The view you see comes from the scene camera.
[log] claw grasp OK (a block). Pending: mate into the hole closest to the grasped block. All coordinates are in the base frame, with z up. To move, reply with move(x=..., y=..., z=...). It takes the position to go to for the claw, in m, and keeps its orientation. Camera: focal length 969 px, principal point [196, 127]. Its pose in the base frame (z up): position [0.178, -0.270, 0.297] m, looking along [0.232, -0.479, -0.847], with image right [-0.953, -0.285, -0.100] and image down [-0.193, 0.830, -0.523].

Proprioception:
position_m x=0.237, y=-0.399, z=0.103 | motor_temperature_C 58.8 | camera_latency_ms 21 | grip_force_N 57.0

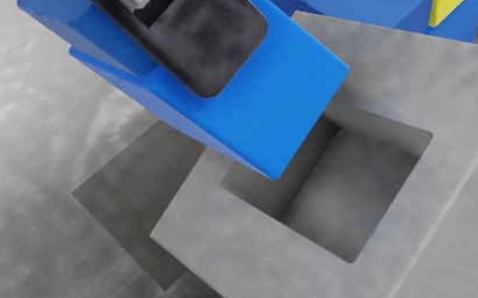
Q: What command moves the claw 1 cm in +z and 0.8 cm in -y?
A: move(x=0.237, y=-0.407, z=0.113)

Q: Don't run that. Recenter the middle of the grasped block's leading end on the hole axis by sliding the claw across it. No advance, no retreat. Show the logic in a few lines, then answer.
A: Now at x=0.237, y=-0.399, z=0.103
Move by x=-0.014, y=0.018, z=0.014
x: 0.237 - 0.014 = 0.223
y: -0.399 + 0.018 = -0.381
z: 0.103 + 0.014 = 0.117
Answer: move(x=0.223, y=-0.381, z=0.117)
